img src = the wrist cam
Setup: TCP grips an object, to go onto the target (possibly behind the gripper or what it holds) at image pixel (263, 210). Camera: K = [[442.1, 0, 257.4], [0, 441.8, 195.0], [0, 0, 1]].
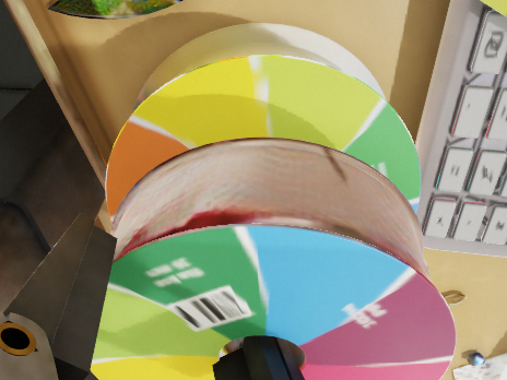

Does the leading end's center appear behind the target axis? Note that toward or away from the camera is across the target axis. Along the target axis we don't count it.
yes
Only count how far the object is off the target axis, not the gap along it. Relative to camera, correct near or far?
Near
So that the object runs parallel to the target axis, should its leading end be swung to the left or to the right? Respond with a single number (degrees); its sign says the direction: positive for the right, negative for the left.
-3
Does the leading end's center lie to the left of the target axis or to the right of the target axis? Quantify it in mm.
0.6 mm left
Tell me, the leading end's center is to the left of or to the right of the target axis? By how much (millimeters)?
0.6 mm left
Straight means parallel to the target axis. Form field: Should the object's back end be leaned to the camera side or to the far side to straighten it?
The back end should be leaned 4° to the camera side.
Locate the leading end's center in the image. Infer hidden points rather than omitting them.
[265, 266]
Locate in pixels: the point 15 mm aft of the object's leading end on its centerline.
[264, 297]
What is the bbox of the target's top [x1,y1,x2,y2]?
[104, 55, 420, 312]
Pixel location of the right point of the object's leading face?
[420, 266]
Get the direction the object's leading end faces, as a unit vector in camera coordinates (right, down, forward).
[0.04, -0.64, 0.77]
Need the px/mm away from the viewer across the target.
1.9
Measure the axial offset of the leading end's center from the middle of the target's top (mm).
22.9
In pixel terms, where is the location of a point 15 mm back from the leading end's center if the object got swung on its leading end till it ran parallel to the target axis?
[266, 295]
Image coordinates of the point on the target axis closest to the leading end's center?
[265, 247]
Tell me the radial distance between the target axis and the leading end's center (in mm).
10.1
